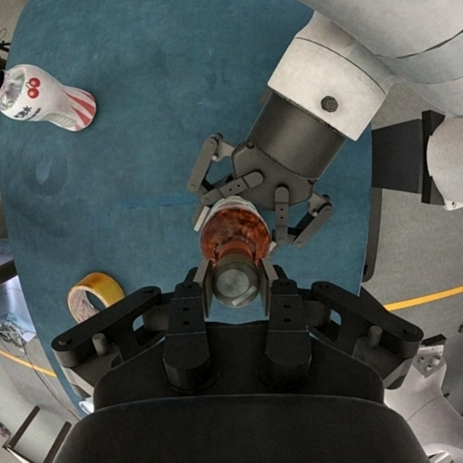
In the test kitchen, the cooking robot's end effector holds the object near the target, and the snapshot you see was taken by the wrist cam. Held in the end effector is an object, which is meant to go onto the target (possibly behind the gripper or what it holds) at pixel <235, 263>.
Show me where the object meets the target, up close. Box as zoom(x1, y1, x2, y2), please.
zoom(200, 210, 300, 310)
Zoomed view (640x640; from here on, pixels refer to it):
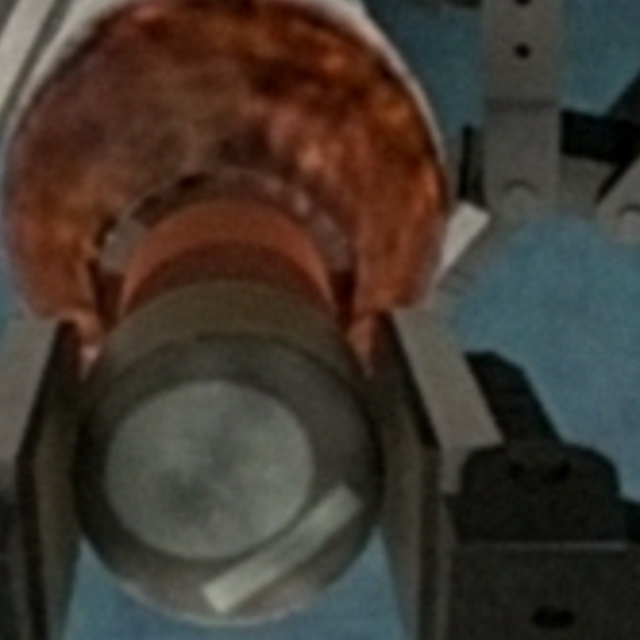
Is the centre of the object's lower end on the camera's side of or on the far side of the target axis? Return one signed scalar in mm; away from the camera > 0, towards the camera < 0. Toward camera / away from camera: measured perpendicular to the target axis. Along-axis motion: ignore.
2
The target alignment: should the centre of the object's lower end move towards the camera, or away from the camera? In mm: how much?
towards, 2 mm
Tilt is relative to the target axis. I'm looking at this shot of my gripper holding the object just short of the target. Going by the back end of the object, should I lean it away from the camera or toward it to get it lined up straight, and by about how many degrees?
Away from the camera, 5°
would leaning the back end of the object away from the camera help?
yes
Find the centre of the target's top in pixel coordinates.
[227, 346]
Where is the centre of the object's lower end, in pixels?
[226, 425]
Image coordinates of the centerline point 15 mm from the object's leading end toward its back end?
[229, 476]
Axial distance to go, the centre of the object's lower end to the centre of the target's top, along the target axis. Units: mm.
16 mm
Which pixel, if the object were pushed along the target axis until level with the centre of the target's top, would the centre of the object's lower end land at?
[224, 367]
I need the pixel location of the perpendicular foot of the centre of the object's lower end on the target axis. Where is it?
[230, 403]
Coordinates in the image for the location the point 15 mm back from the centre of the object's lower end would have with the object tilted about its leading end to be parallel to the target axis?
[229, 490]
